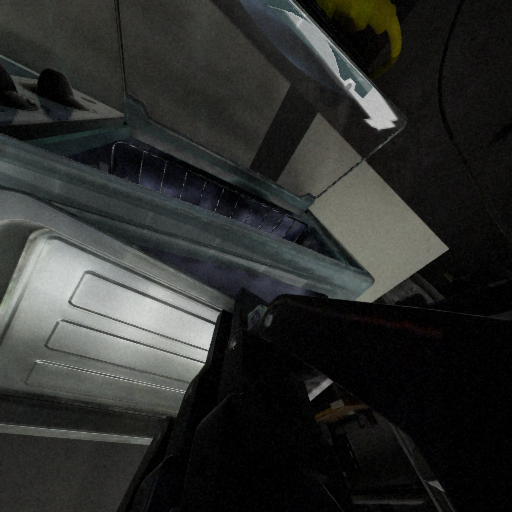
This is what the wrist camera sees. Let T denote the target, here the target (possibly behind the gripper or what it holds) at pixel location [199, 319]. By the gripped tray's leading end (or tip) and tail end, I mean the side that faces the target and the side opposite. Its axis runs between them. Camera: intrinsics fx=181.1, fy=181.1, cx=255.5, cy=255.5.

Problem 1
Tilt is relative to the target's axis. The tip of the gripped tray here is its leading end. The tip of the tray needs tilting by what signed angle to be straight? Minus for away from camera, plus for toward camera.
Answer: +14°
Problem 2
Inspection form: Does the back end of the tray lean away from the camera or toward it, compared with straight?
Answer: The back end leans 14° toward the camera.
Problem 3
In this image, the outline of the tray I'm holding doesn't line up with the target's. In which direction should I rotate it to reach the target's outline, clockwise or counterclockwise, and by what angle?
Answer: Counterclockwise, 13°.
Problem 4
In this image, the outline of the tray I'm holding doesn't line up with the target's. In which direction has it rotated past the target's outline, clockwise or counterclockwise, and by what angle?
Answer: Clockwise, 13°.
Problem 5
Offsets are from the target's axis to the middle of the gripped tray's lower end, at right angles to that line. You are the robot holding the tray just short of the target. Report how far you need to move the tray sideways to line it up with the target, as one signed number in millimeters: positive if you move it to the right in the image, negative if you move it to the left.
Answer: +8 mm
